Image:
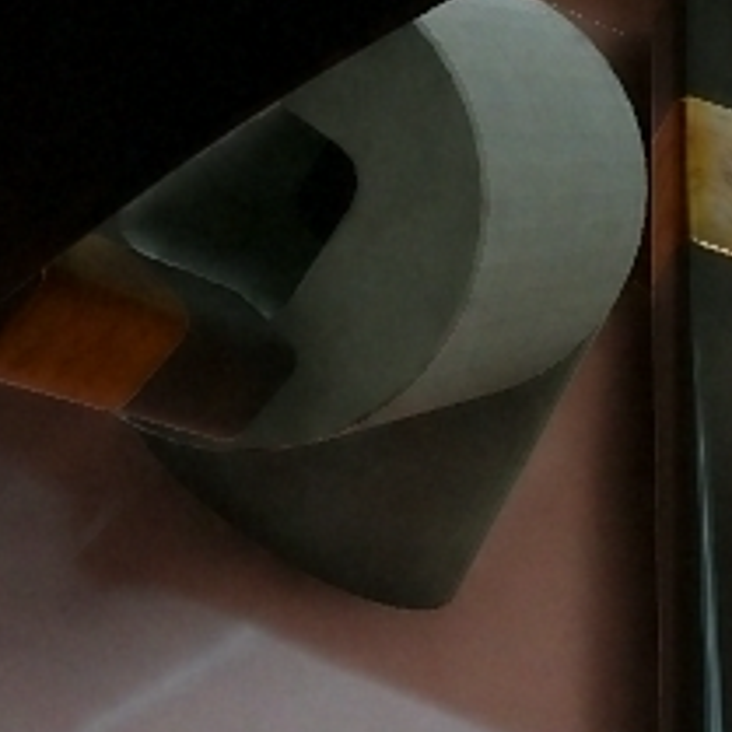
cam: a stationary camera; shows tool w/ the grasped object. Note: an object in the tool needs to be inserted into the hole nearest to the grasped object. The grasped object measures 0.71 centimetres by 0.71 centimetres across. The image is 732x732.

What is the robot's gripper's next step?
Swing the object's tail end 9.9 degrees down in the image, pivoting on its leading end. Roll it 6.3 degrees counterclockwise, as seen from its tail end. Shift the object 9 mm up in the image. Then slide it straight in.
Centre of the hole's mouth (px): (236,196)
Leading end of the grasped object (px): (227,365)
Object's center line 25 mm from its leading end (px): (57,308)
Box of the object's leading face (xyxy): [143, 277, 312, 453]
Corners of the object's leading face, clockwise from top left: (225,277), (312,359), (230,453), (143,371)
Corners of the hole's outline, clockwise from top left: (208,53), (374,169), (263,339), (99,223)
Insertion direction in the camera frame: [0.18, -0.06, 0.98]
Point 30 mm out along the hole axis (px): (53,205)
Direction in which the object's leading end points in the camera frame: [0.22, 0.11, 0.97]
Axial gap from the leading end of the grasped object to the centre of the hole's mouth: 1 mm
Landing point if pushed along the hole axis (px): (231,364)
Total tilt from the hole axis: 10.1 degrees
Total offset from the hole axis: 9 mm
